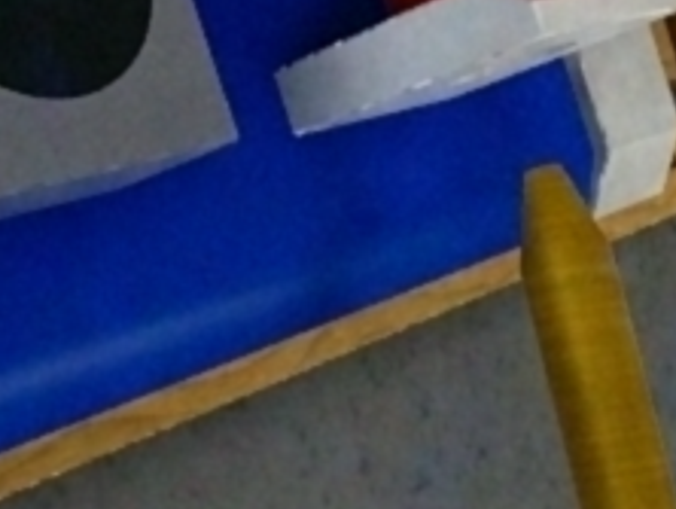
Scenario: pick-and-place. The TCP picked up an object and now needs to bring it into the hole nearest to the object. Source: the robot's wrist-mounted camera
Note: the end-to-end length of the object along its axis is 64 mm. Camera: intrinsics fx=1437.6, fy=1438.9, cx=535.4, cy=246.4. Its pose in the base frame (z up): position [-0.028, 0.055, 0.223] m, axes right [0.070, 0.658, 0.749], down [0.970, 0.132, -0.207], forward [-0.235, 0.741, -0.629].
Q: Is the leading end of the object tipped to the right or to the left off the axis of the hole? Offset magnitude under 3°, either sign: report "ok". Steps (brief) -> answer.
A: Leading end at (542, 169)
20 mm back along its center line: (601, 399)
If it were straight, that would be at (610, 393)
The difference has a component of 10.0 px to the left
At about 11.86 px/mm, that's 10.0 / 11.86 = 0.8 mm
Its rear end leans asin(0.8 / 20) = 2° that way, so its leading end points to the right
So: ok
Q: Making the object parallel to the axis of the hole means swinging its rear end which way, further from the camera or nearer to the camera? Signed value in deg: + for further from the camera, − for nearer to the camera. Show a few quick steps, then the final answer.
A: If it were straight, the object would be seen about 91° from end-on
It's seen about 80° from end-on
Its rear end leans 91 - 80 = 11° nearer to the camera, so its leading end points further from the camera
So: 11
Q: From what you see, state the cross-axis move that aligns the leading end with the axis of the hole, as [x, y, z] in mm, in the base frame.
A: [-0.7, 1.7, -0.9]
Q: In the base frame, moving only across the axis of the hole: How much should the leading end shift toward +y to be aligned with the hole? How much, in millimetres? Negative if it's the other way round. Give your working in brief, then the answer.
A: Move to the right ≈ 0.4 mm, along [-0.21, 0.58, 0.79]
Move further from the camera ≈ 2.0 mm, along [-0.30, 0.73, -0.61]
y: 0.4 × 0.58 + 2.0 × 0.73 = 1.7 mm
So: 1.7
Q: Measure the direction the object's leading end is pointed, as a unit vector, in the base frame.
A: [-0.98, -0.20, -0.06]
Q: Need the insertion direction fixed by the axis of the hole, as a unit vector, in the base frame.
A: [-0.93, -0.37, 0.02]
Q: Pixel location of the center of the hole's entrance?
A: (514, 61)
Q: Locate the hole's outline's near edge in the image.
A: (514, 57)
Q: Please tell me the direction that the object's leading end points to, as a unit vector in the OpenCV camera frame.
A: [-0.25, -0.96, 0.12]
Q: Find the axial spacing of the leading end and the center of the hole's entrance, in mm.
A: 9.5 mm
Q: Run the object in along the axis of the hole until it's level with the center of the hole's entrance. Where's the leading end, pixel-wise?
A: (509, 61)
